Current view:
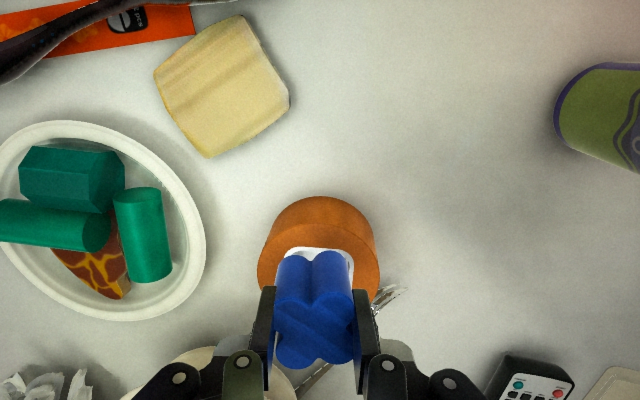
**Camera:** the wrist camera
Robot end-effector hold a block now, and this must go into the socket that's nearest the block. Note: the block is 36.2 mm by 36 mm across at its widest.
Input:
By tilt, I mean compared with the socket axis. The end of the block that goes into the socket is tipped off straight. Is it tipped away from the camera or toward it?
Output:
away

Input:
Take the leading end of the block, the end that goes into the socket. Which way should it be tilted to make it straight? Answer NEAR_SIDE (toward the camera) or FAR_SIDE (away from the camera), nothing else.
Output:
NEAR_SIDE

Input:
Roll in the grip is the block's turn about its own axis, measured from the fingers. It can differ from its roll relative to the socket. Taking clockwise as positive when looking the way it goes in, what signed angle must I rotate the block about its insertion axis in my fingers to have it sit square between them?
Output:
11°

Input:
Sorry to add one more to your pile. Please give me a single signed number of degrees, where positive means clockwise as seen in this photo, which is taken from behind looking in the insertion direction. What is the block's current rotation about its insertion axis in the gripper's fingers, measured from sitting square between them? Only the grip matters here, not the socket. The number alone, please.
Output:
-11

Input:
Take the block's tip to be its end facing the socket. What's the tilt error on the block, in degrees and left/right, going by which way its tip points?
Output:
3° left

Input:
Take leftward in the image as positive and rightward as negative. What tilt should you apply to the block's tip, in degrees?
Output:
-3°

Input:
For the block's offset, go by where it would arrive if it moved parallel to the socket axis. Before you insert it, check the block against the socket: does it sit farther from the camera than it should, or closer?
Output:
Closer

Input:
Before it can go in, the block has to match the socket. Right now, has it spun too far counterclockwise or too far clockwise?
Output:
counterclockwise

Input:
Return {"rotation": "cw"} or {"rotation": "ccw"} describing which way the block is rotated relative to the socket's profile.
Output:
{"rotation": "ccw"}

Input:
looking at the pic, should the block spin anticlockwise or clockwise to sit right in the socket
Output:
clockwise
